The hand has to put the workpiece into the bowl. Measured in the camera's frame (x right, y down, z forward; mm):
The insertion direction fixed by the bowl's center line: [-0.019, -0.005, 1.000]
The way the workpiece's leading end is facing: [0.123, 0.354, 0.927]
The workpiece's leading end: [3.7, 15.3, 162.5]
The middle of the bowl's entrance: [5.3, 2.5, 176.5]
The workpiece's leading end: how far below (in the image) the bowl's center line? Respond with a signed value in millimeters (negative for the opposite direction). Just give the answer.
12.7

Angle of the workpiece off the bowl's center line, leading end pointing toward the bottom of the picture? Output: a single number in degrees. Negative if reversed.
21.0

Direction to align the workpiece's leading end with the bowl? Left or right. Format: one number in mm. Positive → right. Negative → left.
1.9

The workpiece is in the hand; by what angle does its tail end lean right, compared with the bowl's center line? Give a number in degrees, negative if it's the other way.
-8.1
